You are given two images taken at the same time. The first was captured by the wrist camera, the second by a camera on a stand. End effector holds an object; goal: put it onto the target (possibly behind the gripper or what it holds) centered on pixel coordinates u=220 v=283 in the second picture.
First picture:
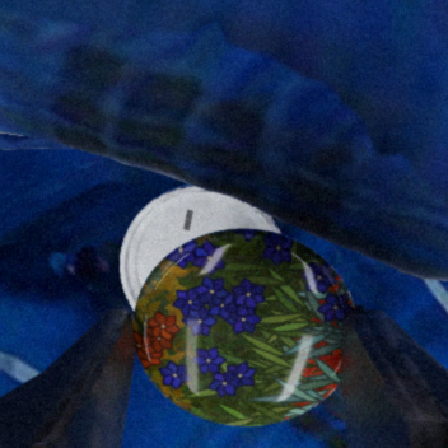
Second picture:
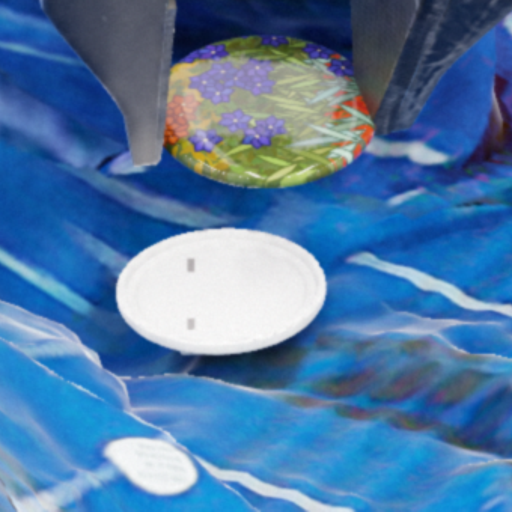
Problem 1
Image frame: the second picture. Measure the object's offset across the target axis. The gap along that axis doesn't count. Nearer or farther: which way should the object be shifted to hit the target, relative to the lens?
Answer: Nearer

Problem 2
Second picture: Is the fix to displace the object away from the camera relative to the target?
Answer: No

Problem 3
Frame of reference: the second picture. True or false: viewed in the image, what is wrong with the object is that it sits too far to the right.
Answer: True

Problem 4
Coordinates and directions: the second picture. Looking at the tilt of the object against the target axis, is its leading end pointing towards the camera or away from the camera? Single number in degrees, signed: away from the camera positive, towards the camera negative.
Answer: 10.1

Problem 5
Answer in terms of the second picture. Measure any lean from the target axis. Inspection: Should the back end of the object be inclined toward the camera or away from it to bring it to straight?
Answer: The back end should be inclined 10.1° away from the camera.

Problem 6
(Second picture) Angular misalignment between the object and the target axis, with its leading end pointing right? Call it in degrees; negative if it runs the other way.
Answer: -2.2

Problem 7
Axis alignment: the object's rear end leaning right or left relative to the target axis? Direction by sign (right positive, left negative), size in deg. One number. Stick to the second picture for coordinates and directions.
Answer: 2.2
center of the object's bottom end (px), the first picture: (244, 327)
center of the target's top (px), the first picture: (203, 268)
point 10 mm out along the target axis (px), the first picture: (200, 281)
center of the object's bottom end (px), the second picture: (264, 115)
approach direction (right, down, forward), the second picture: [0.05, 0.85, 0.53]
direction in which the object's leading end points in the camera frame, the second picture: [0.00, 0.74, 0.67]
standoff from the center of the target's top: 37.0 mm
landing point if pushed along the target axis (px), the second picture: (272, 275)
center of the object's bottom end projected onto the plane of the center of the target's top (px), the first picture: (246, 268)
